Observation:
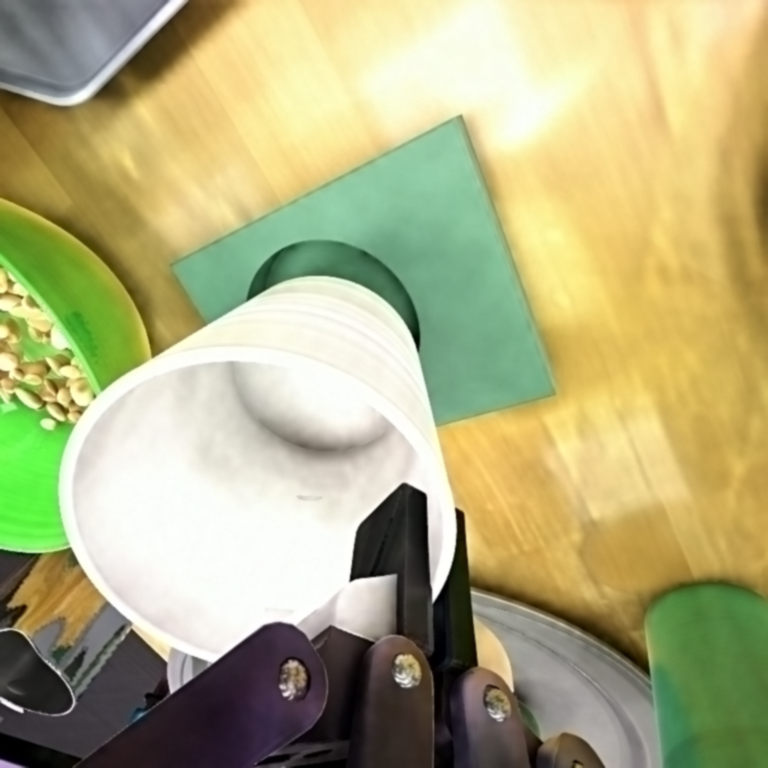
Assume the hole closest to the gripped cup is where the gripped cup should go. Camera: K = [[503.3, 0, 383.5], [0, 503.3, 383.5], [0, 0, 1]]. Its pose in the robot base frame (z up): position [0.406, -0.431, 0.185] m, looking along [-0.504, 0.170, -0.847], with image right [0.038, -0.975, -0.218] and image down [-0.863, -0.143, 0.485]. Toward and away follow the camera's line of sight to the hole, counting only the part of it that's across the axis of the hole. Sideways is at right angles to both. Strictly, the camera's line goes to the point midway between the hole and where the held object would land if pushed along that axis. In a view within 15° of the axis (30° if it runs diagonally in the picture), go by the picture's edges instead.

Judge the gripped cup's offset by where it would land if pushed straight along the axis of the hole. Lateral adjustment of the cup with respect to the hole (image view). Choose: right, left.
Left
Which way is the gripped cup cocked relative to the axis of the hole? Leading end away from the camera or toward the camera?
Away
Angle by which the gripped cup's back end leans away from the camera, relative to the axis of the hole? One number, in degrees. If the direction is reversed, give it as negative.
-12
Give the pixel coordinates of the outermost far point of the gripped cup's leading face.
[275, 438]
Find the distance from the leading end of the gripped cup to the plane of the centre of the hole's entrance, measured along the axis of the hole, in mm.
23.3 mm
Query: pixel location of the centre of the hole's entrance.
[330, 331]
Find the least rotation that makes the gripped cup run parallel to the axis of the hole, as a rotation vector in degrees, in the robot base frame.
[-10, -7, 0]
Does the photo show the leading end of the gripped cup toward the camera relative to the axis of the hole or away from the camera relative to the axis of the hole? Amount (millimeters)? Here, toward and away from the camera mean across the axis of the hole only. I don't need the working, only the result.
Away, 0.3 mm
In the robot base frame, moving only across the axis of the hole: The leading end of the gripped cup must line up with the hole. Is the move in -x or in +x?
+x
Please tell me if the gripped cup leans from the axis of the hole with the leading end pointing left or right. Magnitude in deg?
Left, 5°
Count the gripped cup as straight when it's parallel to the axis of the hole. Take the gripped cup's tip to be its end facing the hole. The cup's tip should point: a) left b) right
b
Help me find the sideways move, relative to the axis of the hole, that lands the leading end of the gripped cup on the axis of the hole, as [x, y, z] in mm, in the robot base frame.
[3.7, 5.2, 0.0]
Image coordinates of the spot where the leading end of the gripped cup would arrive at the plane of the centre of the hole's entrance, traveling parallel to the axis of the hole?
[343, 342]
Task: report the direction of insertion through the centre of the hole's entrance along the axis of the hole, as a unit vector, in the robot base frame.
[0.00, 0.00, -1.00]
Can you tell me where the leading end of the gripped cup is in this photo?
[324, 370]
